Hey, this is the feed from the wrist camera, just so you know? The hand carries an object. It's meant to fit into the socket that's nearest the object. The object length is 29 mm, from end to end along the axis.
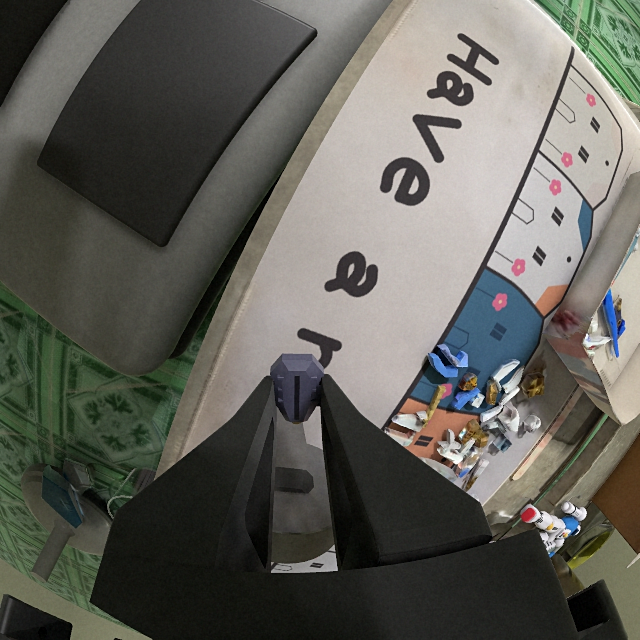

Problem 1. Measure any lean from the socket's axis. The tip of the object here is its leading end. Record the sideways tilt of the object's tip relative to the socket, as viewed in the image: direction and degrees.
Right, 7.2°
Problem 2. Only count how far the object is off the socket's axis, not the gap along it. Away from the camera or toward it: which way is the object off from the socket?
toward
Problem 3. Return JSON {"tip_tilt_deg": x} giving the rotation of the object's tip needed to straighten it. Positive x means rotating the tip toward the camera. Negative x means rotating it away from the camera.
{"tip_tilt_deg": 10.0}
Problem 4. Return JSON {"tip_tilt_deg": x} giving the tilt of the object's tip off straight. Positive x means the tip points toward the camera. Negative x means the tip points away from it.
{"tip_tilt_deg": -10.0}
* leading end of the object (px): (296, 419)
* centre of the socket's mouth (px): (288, 479)
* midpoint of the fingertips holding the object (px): (297, 387)
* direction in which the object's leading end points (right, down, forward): [-0.05, 0.89, 0.45]
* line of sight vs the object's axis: 45.6 degrees
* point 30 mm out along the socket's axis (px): (298, 427)
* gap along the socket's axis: 35 mm
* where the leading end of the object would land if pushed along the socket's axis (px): (284, 482)
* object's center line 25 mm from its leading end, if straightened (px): (307, 361)
